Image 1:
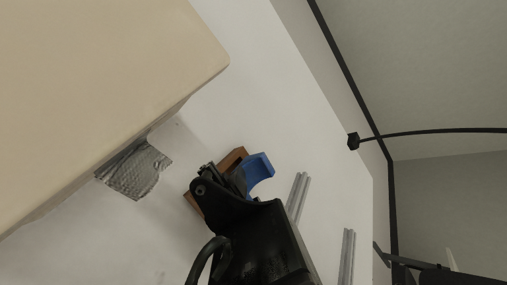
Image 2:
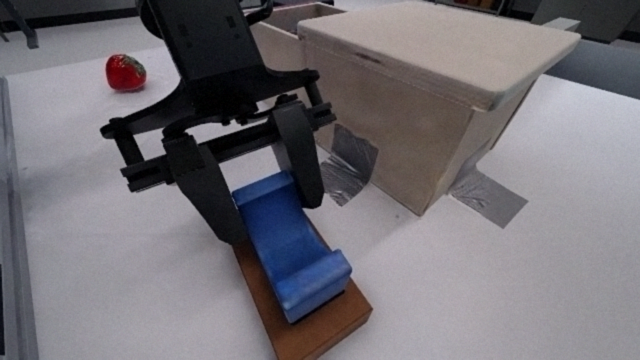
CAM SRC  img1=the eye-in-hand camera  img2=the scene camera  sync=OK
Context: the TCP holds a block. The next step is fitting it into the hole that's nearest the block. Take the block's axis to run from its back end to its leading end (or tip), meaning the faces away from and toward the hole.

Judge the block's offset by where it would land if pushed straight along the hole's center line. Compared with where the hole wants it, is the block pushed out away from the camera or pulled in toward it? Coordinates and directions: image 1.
Pushed out
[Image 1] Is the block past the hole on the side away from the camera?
Yes
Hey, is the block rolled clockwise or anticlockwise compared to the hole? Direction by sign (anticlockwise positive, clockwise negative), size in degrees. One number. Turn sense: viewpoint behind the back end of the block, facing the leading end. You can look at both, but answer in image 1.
-0.6
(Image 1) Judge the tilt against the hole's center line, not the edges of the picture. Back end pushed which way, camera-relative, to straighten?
Toward the camera.
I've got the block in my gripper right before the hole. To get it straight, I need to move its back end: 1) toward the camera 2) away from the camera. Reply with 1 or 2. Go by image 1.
1
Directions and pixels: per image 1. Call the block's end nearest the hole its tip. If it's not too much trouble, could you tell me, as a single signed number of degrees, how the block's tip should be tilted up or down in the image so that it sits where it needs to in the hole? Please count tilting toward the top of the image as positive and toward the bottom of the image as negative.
+1.7°
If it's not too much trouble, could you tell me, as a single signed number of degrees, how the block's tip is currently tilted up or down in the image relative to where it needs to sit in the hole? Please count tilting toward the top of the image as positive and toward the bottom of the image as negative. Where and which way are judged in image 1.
-1.7°
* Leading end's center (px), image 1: (239, 181)
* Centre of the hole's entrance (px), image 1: (231, 181)
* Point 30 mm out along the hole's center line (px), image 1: (247, 180)
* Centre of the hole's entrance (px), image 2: (291, 258)
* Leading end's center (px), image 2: (289, 251)
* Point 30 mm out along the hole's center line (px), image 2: (288, 228)
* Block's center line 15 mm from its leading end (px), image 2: (287, 239)
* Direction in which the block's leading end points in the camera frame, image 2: [-0.04, 0.61, 0.79]
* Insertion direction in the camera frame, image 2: [-0.02, 0.71, 0.71]
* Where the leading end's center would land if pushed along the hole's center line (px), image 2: (291, 262)
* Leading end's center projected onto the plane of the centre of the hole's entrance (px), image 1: (233, 181)
